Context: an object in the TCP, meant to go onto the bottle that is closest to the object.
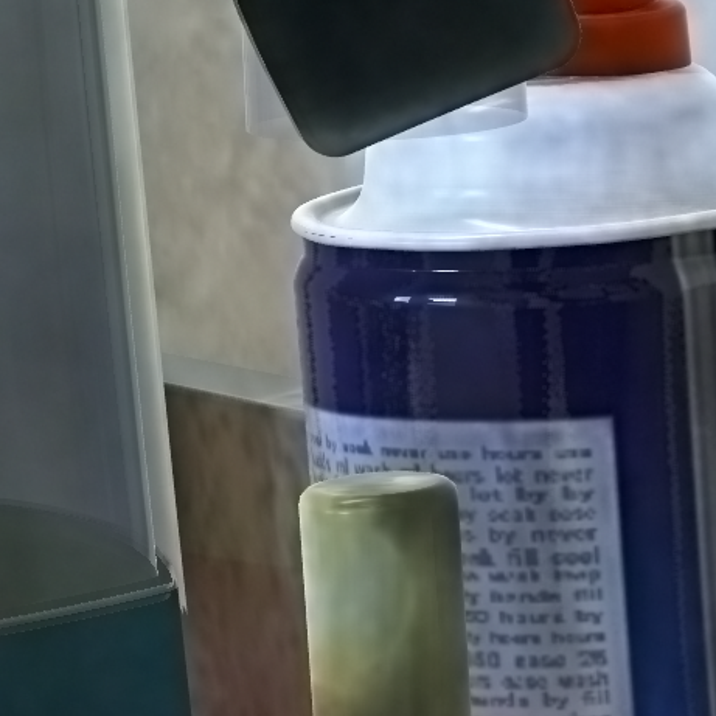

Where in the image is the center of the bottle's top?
[377, 483]
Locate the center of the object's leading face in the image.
[387, 123]
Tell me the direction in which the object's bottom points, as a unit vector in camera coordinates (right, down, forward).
[0.04, 0.98, 0.21]
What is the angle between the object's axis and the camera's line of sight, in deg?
83
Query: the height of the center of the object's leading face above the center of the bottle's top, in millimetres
26.7
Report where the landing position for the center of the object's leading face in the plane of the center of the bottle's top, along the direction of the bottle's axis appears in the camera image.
[414, 472]
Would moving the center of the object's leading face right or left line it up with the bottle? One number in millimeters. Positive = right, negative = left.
-2.8
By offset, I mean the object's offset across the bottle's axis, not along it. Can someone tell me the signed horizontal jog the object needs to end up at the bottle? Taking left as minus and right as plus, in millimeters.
-2.8 mm
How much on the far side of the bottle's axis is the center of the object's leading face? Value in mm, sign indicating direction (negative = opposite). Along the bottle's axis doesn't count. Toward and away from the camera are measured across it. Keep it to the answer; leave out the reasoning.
3.3
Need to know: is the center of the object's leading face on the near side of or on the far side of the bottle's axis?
far side
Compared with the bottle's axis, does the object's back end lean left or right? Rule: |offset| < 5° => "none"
none
